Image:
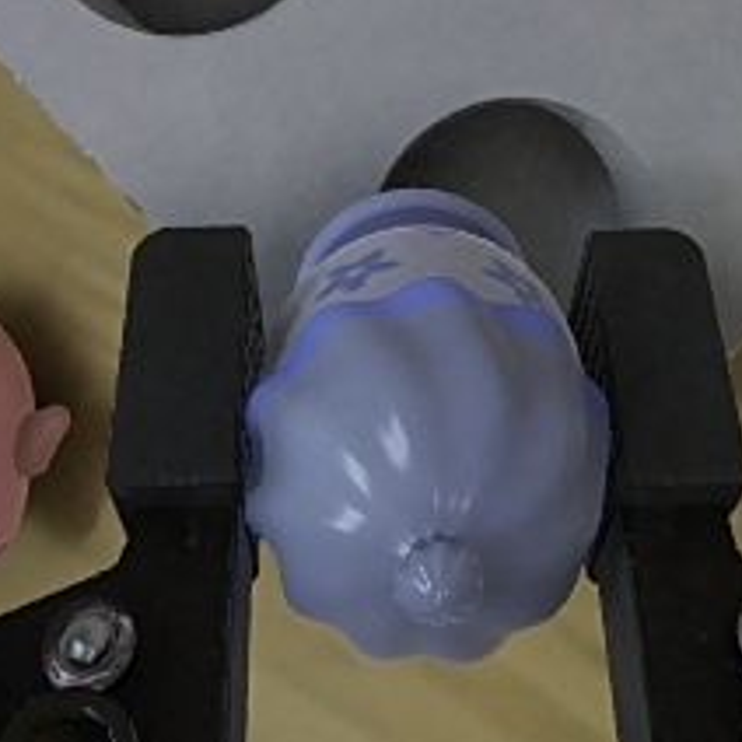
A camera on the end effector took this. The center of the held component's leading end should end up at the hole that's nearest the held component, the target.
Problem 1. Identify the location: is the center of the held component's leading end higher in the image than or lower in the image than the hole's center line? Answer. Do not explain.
Lower
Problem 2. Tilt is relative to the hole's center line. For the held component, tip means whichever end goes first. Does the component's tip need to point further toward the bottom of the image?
Yes
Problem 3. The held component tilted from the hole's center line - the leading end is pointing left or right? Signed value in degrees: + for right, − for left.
-0.8
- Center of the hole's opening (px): (520, 248)
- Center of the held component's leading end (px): (413, 301)
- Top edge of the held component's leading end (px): (414, 186)
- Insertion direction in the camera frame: [-0.03, 0.05, 1.00]
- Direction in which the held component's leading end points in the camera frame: [-0.04, -0.18, 0.98]
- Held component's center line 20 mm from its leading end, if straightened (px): (419, 344)
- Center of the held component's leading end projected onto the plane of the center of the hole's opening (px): (412, 292)
